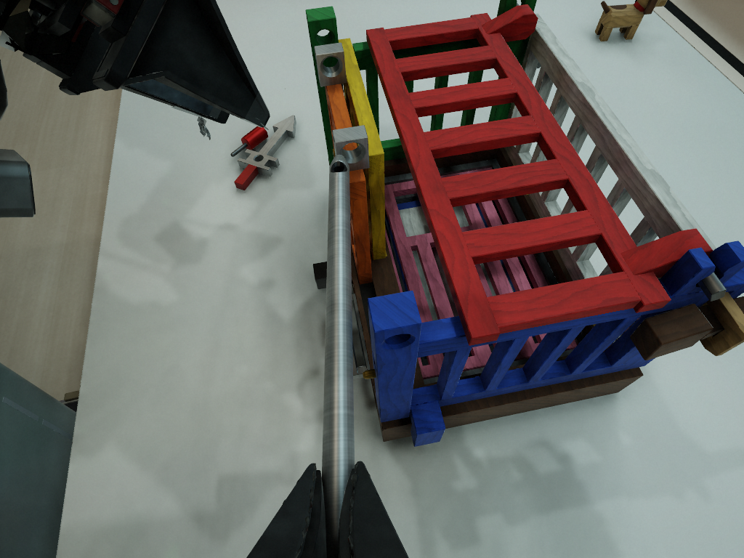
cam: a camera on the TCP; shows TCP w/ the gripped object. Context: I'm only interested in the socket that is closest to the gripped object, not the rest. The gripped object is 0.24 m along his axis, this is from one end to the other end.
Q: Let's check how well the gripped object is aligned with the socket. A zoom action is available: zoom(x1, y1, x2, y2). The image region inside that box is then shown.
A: zoom(300, 100, 400, 200)
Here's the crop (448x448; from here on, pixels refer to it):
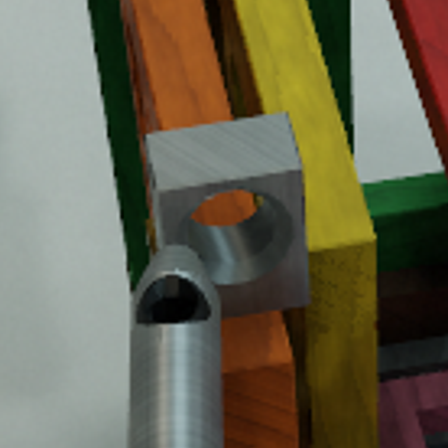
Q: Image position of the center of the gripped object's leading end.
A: (175, 263)
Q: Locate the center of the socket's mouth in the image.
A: (234, 236)
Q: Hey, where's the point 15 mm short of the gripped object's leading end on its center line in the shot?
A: (175, 373)
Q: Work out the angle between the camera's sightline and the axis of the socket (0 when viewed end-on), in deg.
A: 42
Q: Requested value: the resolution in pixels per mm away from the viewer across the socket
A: 8.2
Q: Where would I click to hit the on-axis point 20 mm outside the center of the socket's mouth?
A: (271, 387)
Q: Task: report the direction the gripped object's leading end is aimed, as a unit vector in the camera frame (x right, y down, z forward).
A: [-0.04, -0.80, 0.60]
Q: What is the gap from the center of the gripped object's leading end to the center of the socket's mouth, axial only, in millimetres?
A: 7.4
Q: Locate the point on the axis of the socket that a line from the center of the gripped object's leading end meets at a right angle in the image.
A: (247, 290)
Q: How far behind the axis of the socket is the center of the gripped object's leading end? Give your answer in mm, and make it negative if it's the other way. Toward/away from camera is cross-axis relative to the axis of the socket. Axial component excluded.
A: -5.1
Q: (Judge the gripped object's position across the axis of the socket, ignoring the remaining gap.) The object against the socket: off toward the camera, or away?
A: toward the camera
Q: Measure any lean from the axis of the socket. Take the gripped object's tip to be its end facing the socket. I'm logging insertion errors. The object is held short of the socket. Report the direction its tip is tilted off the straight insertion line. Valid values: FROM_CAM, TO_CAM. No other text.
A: FROM_CAM
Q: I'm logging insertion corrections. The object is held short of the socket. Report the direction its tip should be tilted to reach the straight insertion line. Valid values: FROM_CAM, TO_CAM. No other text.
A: TO_CAM
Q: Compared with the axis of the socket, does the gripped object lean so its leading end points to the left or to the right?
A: Right
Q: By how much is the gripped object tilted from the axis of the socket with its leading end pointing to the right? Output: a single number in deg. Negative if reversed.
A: 8
